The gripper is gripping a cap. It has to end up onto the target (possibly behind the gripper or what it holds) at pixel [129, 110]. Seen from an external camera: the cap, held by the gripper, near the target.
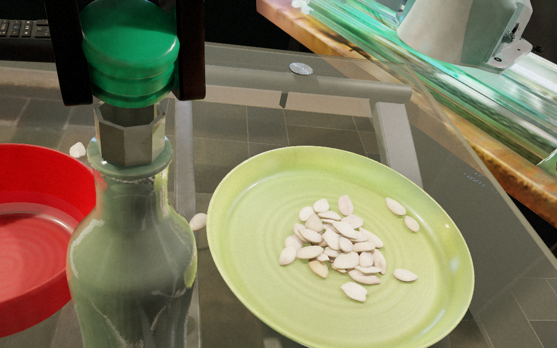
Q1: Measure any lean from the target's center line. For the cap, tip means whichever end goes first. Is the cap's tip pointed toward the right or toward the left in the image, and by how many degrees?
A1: Toward the left, 2°

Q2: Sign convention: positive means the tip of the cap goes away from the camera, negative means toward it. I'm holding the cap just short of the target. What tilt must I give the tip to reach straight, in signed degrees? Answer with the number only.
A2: -19
